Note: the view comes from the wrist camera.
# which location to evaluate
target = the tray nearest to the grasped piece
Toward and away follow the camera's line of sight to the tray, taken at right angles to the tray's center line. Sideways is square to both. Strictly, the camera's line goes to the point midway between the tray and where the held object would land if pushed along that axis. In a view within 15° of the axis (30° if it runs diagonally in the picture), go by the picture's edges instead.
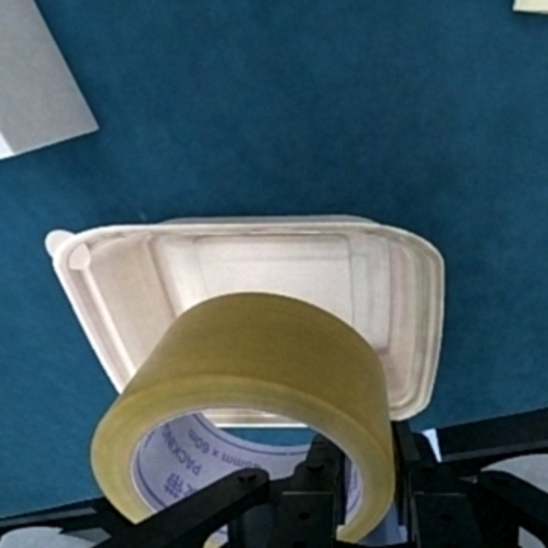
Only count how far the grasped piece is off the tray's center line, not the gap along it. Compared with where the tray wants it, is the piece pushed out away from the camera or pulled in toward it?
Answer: Pulled in

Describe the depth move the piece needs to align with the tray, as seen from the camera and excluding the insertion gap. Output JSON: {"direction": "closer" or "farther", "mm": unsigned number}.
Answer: {"direction": "farther", "mm": 7.7}

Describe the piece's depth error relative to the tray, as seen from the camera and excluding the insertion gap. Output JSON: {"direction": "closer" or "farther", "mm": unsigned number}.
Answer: {"direction": "closer", "mm": 7.7}

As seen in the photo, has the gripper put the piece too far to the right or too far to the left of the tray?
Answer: It has put it too far to the right.

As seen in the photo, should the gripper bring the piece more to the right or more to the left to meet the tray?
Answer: It should bring it more to the left.
